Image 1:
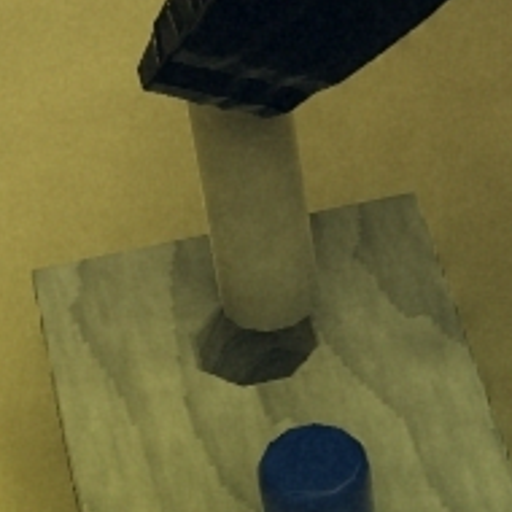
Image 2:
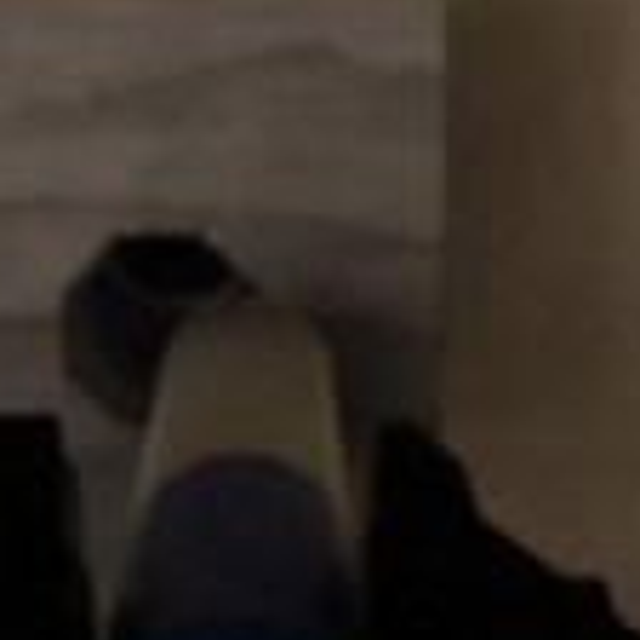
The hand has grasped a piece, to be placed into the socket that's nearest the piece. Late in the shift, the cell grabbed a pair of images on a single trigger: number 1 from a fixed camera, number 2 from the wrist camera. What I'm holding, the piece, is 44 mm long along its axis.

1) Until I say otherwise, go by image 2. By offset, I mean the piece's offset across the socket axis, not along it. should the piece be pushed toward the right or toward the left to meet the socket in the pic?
toward the left
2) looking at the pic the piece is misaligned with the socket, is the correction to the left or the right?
to the left
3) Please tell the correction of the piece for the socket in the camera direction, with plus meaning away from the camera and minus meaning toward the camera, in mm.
-1.9 mm
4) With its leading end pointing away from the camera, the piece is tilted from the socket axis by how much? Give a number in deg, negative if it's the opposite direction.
+1.3
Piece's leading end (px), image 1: (270, 298)
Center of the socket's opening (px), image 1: (254, 338)
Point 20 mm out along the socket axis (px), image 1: (231, 168)
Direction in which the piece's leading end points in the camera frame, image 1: [0.11, 0.73, 0.67]
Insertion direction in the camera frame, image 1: [0.09, 0.74, 0.66]
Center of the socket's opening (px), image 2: (164, 331)
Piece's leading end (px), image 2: (246, 374)
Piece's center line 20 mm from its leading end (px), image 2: (242, 501)
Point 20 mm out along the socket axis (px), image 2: (143, 458)
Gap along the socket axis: 0.3 mm
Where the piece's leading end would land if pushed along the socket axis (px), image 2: (246, 373)
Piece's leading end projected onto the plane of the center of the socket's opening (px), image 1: (270, 300)
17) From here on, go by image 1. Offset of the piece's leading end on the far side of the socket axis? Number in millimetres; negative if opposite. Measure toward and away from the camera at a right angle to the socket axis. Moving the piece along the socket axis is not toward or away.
+4.6
